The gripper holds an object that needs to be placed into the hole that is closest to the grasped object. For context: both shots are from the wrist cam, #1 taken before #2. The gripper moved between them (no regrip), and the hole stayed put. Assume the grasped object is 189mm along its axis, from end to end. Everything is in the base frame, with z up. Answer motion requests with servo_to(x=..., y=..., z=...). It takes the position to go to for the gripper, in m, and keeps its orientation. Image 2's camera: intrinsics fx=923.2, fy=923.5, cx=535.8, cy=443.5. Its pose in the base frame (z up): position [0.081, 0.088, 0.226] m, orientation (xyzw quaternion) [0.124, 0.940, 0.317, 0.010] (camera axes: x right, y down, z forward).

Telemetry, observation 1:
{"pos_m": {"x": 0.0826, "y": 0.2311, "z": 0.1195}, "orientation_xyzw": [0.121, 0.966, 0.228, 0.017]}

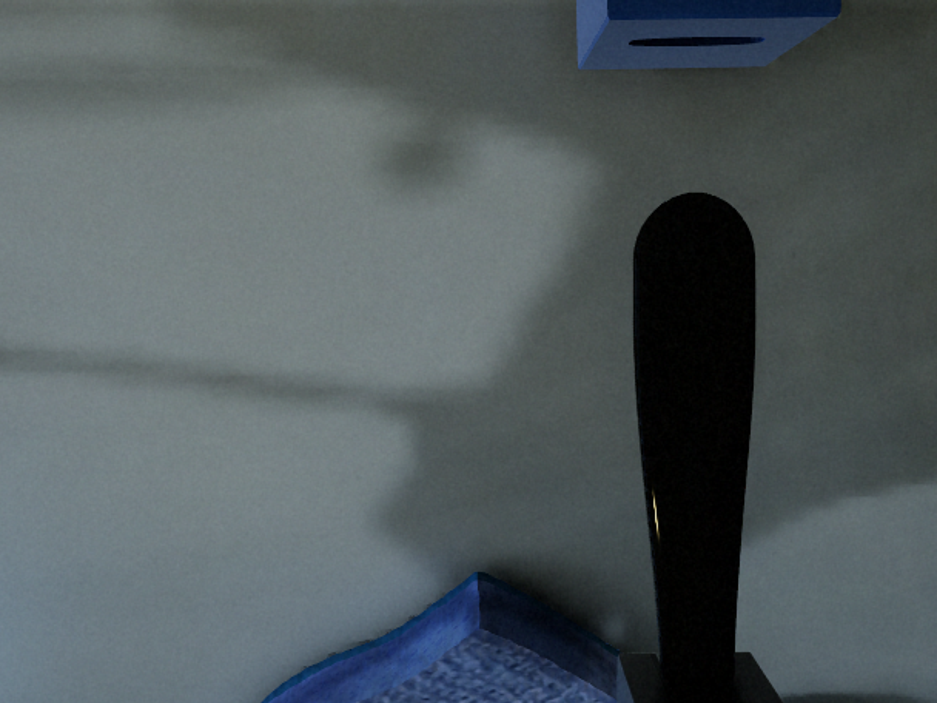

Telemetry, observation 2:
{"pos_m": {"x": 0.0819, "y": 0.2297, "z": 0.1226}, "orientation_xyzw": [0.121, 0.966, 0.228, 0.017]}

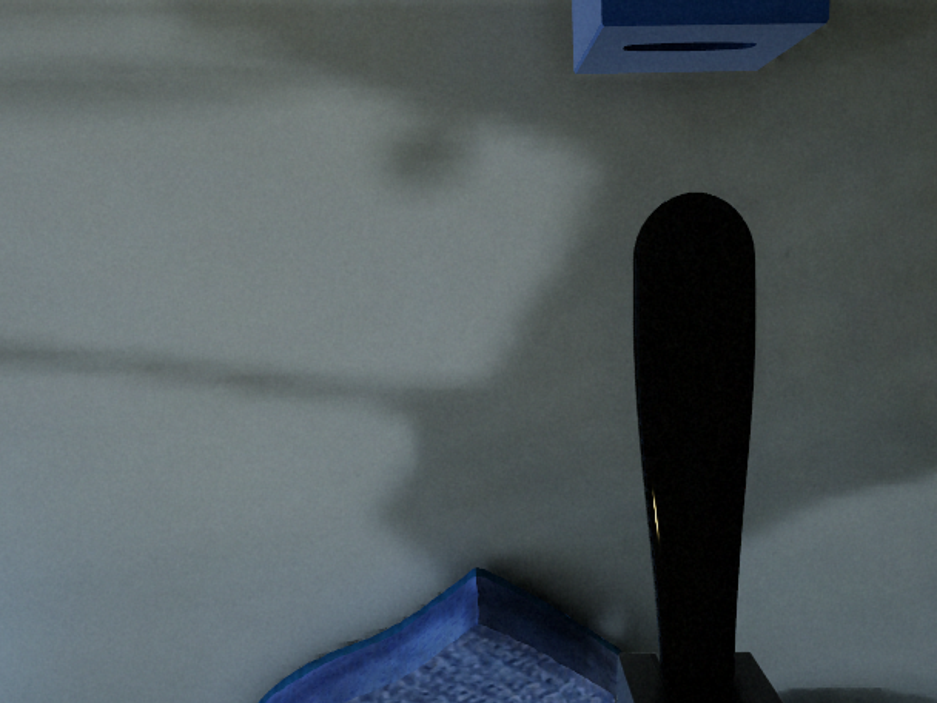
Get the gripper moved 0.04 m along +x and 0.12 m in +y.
servo_to(x=0.1219, y=0.3497, z=0.1226)
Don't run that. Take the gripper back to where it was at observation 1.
servo_to(x=0.0826, y=0.2311, z=0.1195)
